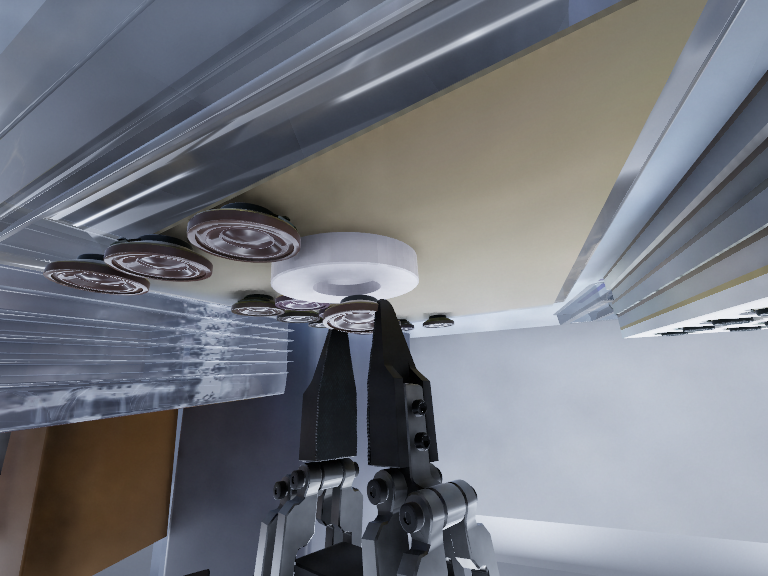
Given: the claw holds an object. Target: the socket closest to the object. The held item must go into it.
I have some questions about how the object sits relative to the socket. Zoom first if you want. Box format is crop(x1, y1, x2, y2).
crop(290, 210, 440, 360)
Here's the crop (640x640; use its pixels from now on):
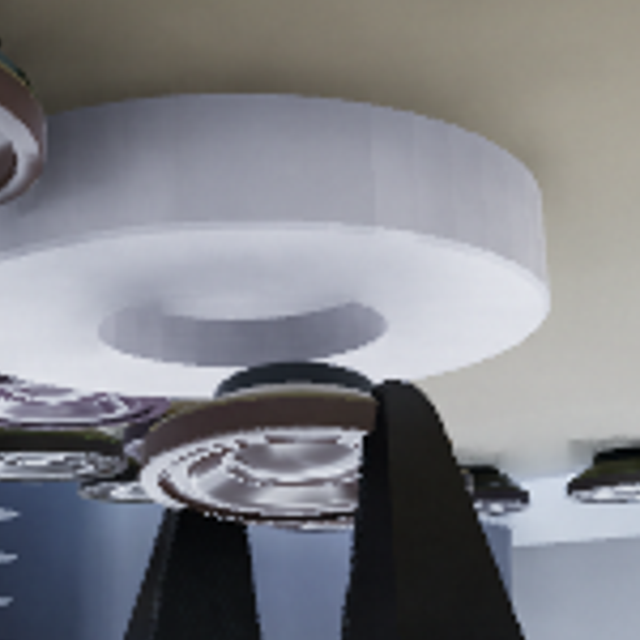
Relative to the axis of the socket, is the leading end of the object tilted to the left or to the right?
Right
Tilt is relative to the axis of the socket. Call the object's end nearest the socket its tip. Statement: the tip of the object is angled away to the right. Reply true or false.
true
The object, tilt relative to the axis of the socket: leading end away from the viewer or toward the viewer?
Away
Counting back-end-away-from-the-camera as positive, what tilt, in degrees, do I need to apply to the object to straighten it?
9 degrees
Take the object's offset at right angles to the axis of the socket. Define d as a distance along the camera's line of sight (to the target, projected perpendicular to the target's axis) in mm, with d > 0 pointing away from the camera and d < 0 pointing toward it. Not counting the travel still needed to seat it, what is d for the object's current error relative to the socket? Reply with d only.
-5.8
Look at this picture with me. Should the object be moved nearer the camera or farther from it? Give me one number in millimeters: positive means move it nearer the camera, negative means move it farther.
-5.8 mm
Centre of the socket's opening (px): (243, 332)
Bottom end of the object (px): (297, 390)
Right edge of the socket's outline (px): (387, 328)
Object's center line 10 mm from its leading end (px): (297, 478)
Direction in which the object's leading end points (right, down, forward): [-0.04, -0.91, 0.42]
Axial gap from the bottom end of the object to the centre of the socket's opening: 8.3 mm
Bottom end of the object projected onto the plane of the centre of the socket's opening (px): (294, 317)
